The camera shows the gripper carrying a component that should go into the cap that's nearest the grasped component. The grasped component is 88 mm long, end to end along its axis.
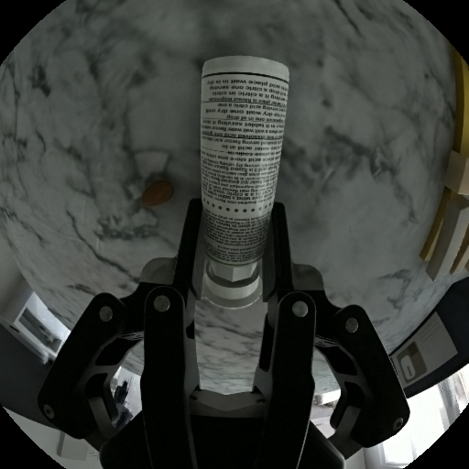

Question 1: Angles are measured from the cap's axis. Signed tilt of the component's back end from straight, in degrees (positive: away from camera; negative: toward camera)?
-4°
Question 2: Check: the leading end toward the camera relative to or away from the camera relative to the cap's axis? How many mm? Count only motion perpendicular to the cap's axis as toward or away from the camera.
toward, 1.6 mm
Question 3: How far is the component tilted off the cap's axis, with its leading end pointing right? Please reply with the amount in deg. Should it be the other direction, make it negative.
0
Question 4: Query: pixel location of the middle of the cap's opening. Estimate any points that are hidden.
[232, 268]
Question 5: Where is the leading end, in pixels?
[233, 264]
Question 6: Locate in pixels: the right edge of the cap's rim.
[256, 269]
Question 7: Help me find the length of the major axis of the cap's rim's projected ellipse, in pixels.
47 px
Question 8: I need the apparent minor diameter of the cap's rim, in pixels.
31 px
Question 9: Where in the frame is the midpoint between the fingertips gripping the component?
[236, 211]
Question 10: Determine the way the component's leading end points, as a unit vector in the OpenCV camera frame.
[-0.05, 0.81, 0.59]
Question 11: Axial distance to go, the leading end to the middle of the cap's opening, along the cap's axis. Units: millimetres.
4.1 mm
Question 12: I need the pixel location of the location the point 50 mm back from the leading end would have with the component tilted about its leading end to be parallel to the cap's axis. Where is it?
[238, 164]
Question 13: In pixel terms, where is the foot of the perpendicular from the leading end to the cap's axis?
[233, 262]
